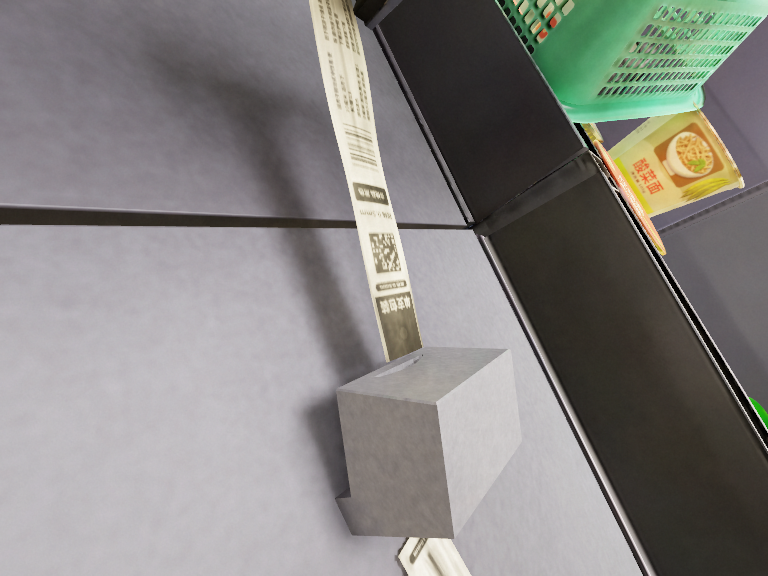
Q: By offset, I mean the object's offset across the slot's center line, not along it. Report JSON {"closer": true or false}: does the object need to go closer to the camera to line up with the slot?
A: {"closer": true}
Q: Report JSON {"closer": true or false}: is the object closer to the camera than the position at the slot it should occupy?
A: {"closer": false}
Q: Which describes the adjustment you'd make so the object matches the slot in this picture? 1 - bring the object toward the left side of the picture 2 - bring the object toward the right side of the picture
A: 1
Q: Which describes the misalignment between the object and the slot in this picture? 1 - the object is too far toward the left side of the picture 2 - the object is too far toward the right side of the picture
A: 2
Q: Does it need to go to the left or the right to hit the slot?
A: left
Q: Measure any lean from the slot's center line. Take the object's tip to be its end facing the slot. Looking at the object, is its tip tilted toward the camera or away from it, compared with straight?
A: toward
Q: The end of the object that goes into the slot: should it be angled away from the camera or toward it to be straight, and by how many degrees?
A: Away from the camera, 5°
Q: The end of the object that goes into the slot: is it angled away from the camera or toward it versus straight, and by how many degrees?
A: Toward the camera, 5°
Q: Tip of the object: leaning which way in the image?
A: Right
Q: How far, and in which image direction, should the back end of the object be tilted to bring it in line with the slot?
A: 4° to the right
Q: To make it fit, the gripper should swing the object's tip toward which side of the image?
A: Left
